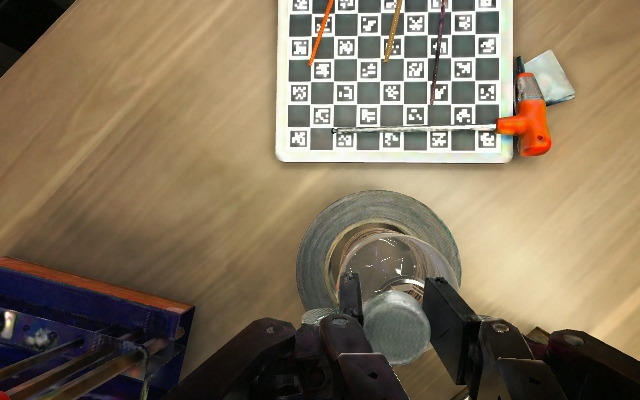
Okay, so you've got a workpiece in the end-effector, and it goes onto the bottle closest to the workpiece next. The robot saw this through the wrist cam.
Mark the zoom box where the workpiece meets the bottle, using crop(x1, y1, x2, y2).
crop(330, 250, 470, 390)
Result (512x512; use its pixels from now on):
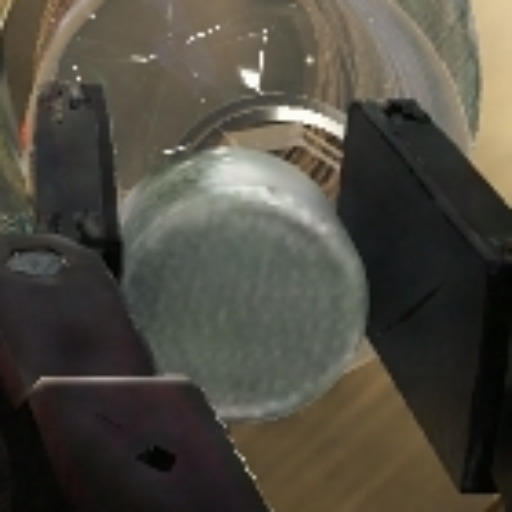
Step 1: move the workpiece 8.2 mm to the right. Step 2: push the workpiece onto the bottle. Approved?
Not yet. Swing the workpiece's back end 5.5° to the left and 16.0° toward the top of the picture, pivoting on its leading end. Then make that move, and guide it straight on.
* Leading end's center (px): (223, 261)
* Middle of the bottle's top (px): (284, 224)
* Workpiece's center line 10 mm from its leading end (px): (242, 313)
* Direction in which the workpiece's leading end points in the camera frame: [-0.02, -0.25, 0.97]
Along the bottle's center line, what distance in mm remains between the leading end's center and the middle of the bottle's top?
Unclear when looking along the axis: roughly 5 to 25 mm. A side view would help.
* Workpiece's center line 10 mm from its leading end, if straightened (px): (232, 286)
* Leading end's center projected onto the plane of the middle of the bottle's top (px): (212, 228)
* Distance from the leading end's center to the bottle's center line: 8.2 mm
